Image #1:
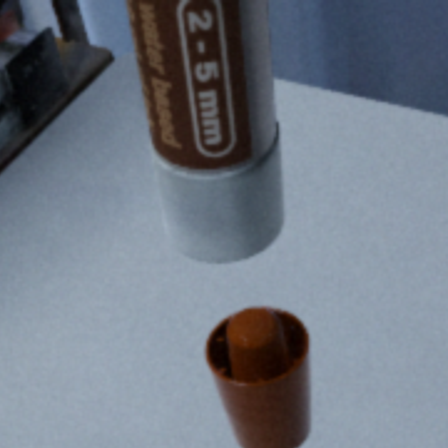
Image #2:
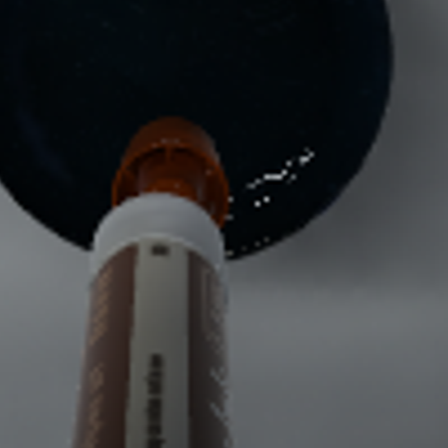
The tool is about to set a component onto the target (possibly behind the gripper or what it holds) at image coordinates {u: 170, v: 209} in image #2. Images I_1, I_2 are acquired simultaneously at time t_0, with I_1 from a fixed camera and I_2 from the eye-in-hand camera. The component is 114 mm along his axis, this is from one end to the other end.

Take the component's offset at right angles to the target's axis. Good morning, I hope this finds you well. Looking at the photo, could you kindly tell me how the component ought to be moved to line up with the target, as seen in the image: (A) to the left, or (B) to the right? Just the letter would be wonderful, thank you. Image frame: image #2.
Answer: B
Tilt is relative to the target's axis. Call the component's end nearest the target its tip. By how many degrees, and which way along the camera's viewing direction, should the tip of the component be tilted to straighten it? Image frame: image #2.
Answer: 4° away from the camera
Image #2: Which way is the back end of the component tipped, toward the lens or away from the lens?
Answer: Away from the lens
